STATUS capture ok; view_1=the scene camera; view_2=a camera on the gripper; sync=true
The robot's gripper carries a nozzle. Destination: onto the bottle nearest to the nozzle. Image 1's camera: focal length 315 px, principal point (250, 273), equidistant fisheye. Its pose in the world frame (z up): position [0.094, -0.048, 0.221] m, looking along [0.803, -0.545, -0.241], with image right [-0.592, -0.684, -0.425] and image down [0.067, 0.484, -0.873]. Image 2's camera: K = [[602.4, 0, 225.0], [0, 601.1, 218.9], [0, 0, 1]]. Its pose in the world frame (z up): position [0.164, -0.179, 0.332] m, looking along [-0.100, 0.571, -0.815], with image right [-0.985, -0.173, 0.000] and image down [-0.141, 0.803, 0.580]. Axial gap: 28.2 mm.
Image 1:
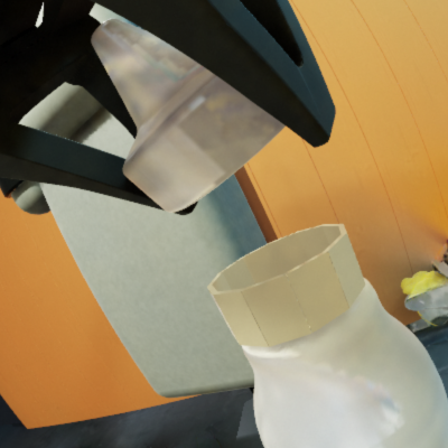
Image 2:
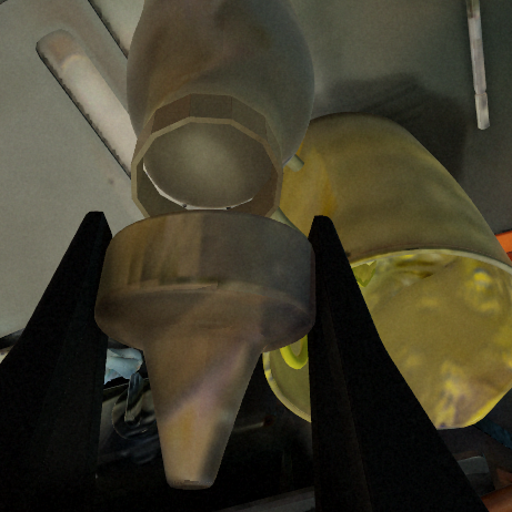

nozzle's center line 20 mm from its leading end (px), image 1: (177, 91)
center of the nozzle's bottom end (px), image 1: (232, 151)
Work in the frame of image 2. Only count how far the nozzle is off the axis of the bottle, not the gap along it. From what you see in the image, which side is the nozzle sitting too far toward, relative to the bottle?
The right
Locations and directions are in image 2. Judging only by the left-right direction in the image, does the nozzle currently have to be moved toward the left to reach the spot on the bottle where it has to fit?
Yes
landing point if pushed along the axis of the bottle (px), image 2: (212, 185)
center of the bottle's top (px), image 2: (206, 185)
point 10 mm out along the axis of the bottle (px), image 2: (205, 208)
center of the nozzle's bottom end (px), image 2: (210, 255)
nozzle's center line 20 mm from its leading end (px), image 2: (208, 345)
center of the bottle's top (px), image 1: (275, 255)
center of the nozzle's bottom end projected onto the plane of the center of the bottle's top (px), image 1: (280, 253)
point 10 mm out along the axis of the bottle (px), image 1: (259, 219)
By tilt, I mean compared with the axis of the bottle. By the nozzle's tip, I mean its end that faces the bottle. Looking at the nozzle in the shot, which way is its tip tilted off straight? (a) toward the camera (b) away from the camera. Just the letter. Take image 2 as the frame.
a
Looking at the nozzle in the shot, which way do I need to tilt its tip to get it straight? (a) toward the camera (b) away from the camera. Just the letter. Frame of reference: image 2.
b
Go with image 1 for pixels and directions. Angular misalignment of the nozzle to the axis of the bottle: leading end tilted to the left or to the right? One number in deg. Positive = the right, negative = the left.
15
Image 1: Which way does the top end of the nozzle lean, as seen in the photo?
Left
